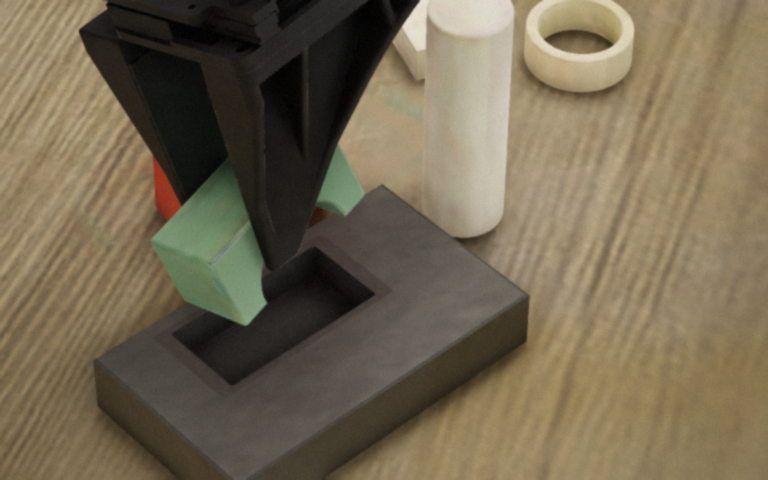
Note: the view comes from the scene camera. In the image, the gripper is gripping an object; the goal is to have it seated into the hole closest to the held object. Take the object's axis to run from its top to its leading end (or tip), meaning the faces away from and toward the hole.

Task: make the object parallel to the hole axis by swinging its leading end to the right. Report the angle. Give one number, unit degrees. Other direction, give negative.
-21
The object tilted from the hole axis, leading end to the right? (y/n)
Yes
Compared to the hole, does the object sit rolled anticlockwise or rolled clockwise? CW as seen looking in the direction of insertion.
Anticlockwise
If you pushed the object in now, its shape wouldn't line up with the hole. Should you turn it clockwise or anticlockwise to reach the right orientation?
Turn it clockwise.
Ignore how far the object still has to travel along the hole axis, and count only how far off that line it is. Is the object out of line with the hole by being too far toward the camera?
No
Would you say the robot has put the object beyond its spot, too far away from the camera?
Yes
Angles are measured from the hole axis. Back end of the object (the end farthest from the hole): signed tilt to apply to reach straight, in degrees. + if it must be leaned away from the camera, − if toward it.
-2°
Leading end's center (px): (275, 248)
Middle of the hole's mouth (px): (274, 314)
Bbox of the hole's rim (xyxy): [170, 245, 376, 386]
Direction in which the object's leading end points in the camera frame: [0.36, 0.68, 0.64]
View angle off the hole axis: 44 degrees
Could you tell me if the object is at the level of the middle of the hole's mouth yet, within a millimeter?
No
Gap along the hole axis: 29 mm
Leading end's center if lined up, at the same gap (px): (272, 250)
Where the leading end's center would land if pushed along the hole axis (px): (277, 311)
